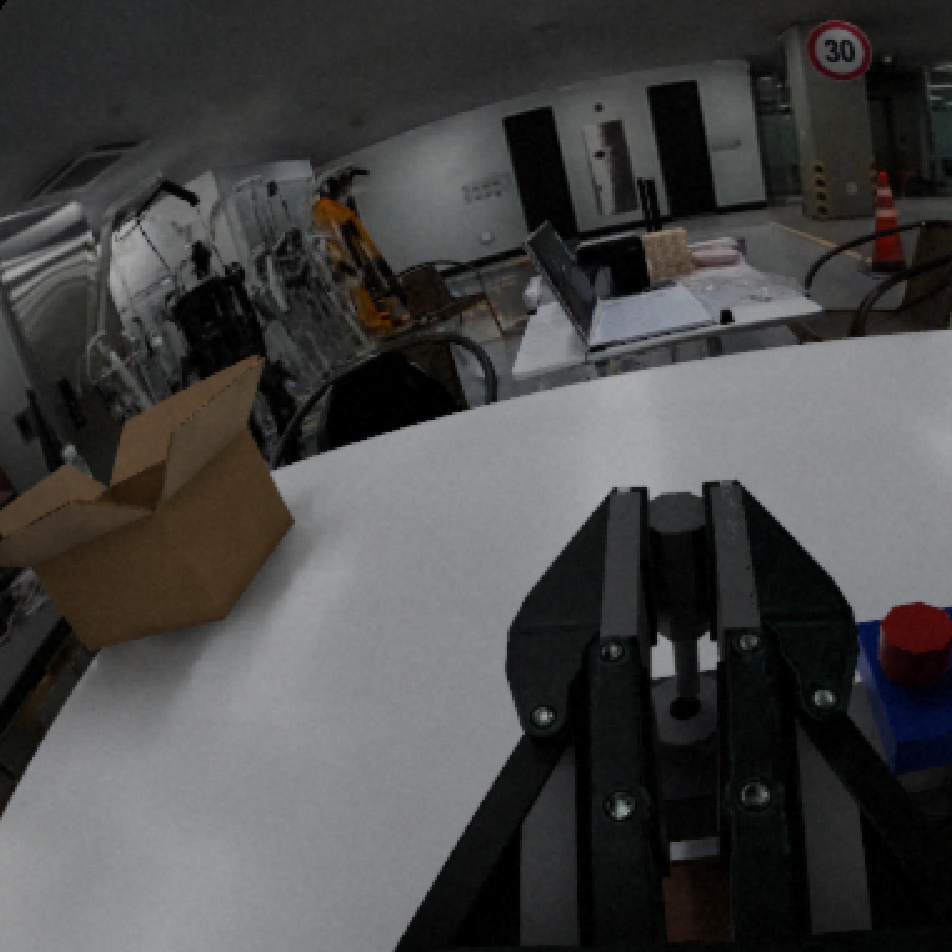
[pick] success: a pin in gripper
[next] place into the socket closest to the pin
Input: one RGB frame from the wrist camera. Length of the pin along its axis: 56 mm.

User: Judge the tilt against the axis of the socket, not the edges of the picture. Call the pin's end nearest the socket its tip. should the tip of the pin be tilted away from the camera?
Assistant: no
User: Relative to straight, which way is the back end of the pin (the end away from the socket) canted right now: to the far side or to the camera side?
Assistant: Camera side
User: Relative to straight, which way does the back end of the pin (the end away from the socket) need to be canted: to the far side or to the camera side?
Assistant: Far side
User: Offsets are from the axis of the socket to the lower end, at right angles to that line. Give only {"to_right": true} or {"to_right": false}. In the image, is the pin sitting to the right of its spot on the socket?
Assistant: {"to_right": true}
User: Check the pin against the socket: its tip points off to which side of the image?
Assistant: Left
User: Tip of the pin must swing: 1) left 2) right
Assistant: 2
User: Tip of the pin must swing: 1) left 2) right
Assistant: 2
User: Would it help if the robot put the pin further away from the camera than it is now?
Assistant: No
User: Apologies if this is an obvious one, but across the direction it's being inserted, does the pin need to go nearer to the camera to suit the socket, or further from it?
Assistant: nearer
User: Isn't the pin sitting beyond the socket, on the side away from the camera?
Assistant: Yes
